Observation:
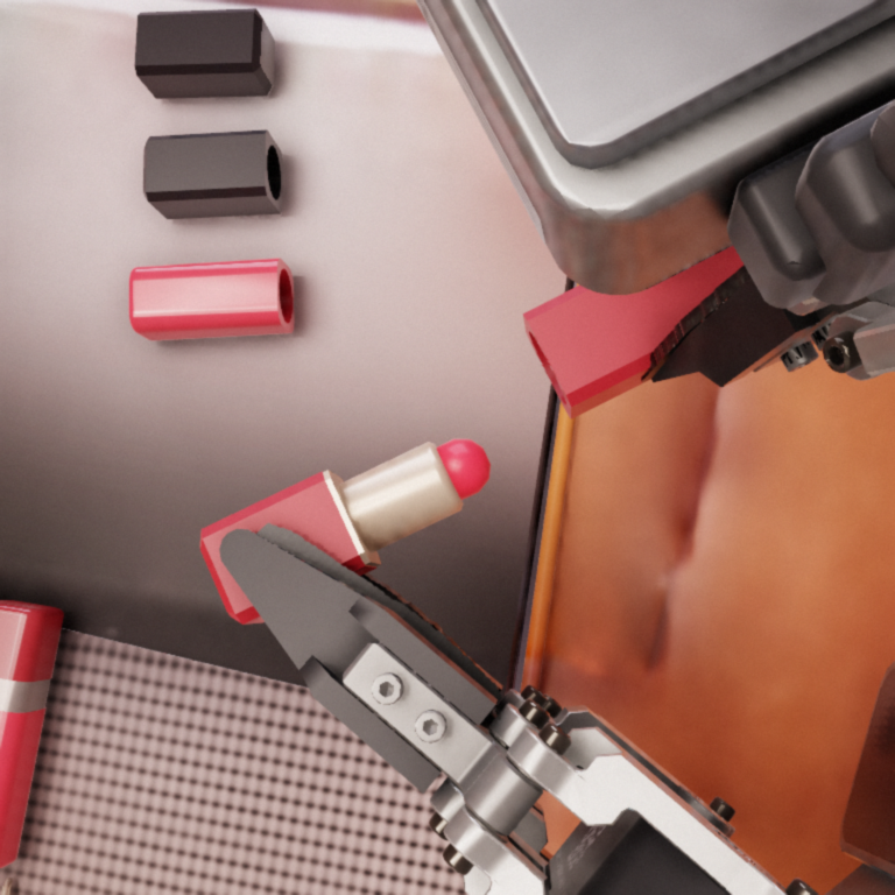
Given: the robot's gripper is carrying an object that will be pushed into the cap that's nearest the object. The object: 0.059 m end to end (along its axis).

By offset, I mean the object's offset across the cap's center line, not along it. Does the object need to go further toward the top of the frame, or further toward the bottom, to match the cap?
Further toward the top

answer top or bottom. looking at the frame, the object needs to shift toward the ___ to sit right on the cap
top

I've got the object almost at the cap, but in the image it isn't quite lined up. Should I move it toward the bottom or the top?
top
